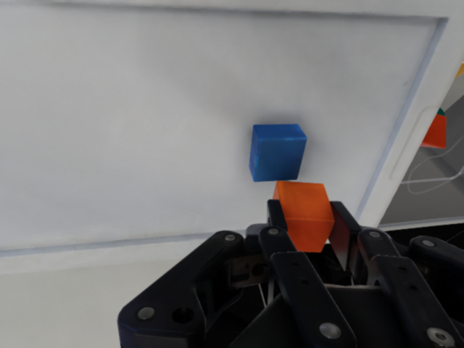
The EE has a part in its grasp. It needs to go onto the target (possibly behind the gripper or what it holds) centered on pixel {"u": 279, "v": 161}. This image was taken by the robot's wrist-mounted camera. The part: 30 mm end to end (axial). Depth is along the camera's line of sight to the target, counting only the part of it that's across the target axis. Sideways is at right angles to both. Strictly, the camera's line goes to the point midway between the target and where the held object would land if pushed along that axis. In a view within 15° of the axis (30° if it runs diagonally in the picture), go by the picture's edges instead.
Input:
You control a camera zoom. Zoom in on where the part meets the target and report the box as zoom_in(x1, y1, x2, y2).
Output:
zoom_in(240, 90, 410, 260)
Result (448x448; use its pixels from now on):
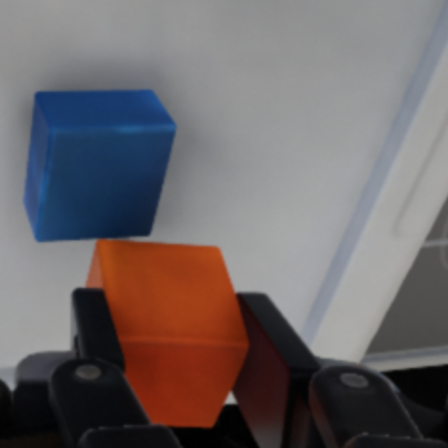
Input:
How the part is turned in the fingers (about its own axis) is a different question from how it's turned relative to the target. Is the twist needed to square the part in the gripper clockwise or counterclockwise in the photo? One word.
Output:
counterclockwise
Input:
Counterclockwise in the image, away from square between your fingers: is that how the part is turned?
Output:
No
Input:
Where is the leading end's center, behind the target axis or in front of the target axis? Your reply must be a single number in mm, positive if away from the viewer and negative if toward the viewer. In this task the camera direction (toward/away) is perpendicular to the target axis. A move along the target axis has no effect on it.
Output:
24.0
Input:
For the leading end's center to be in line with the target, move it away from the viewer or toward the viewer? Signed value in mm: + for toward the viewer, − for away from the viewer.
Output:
24.0
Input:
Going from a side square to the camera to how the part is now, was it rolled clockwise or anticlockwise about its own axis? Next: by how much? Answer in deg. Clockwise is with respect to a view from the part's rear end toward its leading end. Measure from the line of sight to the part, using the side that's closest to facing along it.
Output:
21° clockwise
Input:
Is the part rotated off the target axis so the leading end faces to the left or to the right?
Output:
Right
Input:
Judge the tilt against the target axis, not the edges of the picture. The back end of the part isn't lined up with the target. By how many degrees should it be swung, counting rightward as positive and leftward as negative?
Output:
+10°
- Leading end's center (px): (144, 285)
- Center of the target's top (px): (105, 187)
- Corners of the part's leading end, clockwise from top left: (96, 236), (220, 244), (187, 329), (75, 323)
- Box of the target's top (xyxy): [35, 124, 181, 245]
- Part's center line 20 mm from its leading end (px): (158, 350)
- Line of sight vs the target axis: 40°
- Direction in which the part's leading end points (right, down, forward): [0.01, -0.66, 0.76]
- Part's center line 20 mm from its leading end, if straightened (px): (173, 346)
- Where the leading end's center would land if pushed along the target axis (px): (130, 255)
